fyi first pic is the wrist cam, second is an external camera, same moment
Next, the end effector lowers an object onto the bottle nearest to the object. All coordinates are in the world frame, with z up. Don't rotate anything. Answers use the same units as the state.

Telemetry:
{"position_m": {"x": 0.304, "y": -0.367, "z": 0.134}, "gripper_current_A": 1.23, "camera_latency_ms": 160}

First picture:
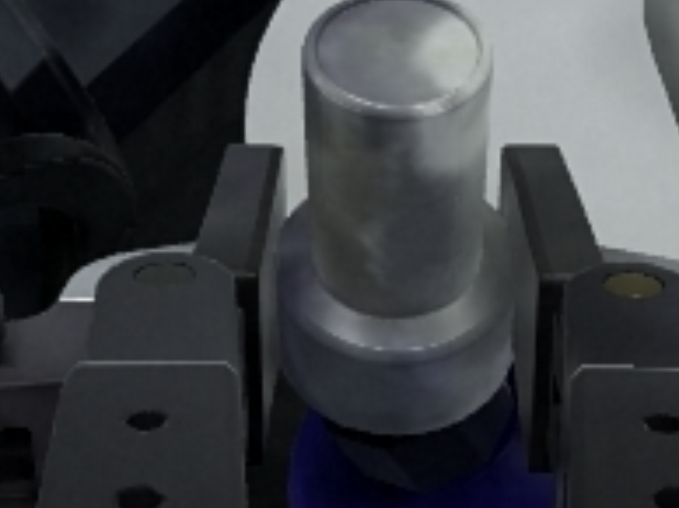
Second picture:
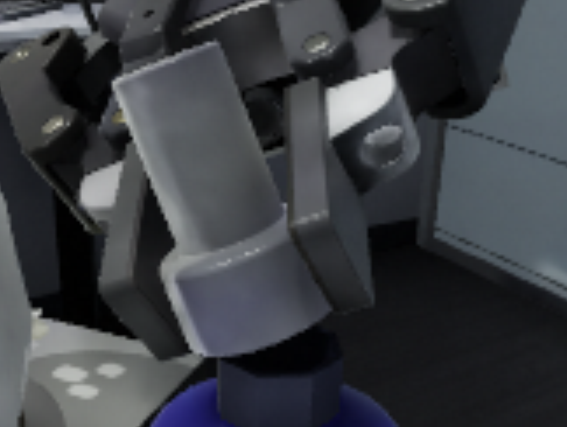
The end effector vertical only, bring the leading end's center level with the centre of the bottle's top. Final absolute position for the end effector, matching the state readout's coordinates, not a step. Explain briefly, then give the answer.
Now at {"x": 0.304, "y": -0.367, "z": 0.134}
Move by {"x": 0.000, "y": 0.000, "z": -0.006}
x: 0.304 + 0.000 = 0.304
y: -0.367 + 0.000 = -0.367
z: 0.134 - 0.006 = 0.128
Answer: {"x": 0.304, "y": -0.367, "z": 0.128}
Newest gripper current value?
1.23 A
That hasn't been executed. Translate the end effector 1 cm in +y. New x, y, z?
{"x": 0.304, "y": -0.357, "z": 0.134}
